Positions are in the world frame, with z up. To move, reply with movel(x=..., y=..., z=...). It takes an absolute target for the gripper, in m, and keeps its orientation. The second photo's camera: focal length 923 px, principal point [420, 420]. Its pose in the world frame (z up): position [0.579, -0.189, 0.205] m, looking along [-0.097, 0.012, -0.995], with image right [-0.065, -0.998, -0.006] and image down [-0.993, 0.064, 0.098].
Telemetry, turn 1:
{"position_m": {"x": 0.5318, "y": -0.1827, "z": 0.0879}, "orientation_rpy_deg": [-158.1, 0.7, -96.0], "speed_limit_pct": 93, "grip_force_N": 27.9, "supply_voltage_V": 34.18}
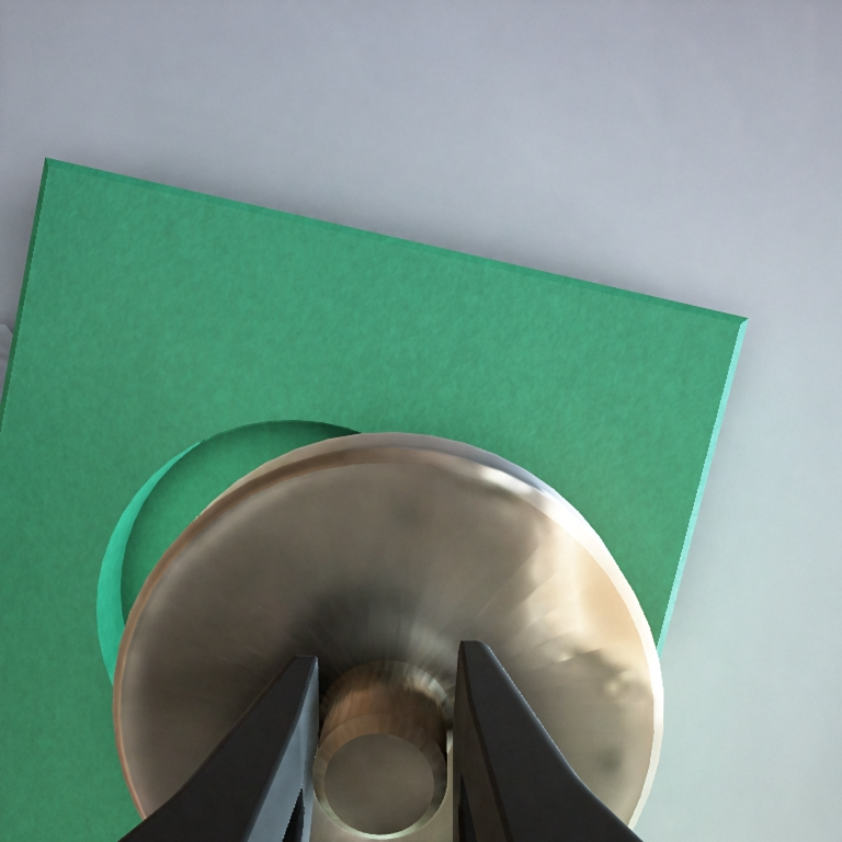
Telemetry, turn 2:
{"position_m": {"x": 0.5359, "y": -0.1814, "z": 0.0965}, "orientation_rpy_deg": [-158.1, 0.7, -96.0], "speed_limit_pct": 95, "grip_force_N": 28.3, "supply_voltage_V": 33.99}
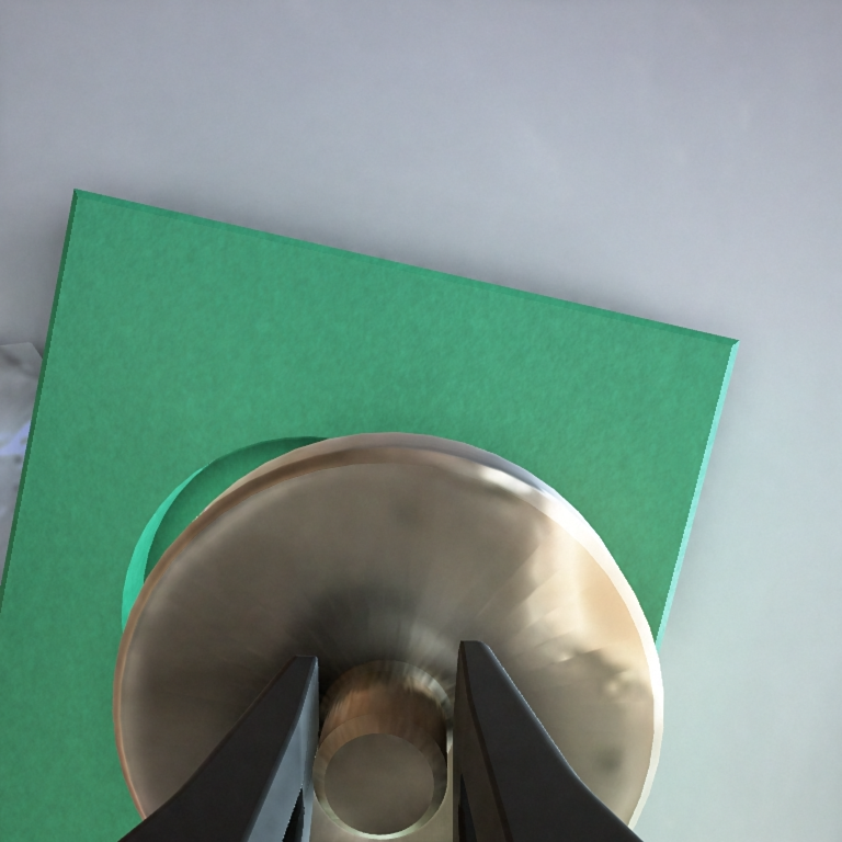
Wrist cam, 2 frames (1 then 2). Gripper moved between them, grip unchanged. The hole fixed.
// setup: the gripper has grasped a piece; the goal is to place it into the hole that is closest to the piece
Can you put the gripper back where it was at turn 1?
movel(x=0.5318, y=-0.1827, z=0.0879)

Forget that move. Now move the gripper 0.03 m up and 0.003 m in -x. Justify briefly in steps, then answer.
Now at {"x": 0.5359, "y": -0.1814, "z": 0.0965}
Move by {"x": -0.0030, "y": 0.0000, "z": 0.0300}
x: 0.5359 - 0.0030 = 0.5329
y: -0.1814 + 0.0000 = -0.1814
z: 0.0965 + 0.0300 = 0.1265
Final answer: movel(x=0.5329, y=-0.1814, z=0.1265)

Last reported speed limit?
95%
